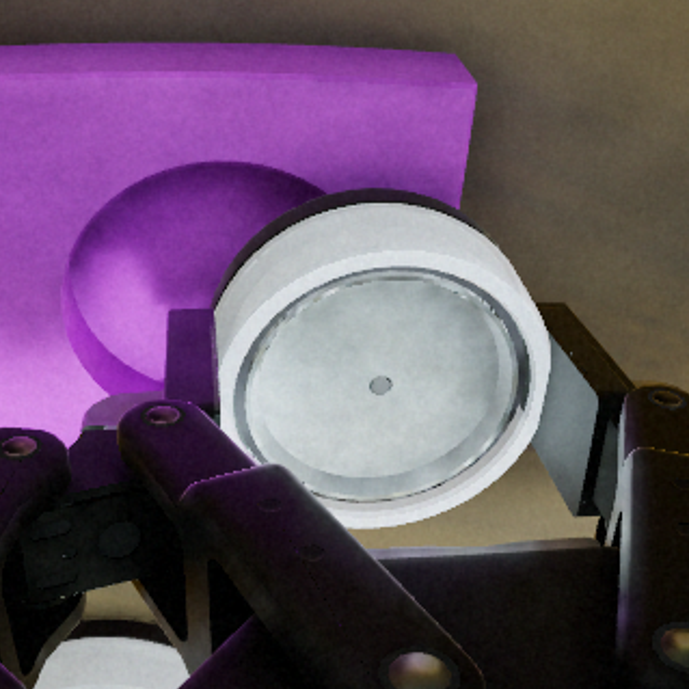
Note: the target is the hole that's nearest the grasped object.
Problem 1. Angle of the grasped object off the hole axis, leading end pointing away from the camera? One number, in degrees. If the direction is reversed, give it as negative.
1
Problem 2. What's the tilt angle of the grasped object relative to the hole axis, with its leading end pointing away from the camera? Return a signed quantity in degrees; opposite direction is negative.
1
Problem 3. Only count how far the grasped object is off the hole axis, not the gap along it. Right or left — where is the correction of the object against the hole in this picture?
Left
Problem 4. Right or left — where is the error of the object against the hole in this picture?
Right
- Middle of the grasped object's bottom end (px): x=364, y=328
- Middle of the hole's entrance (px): x=221, y=308
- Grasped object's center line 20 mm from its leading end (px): x=383, y=393
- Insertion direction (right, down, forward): [0.01, -0.63, 0.77]
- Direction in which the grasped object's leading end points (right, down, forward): [-0.01, -0.62, 0.79]
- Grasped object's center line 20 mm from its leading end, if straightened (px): x=379, y=395
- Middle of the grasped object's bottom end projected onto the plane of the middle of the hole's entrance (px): x=359, y=308
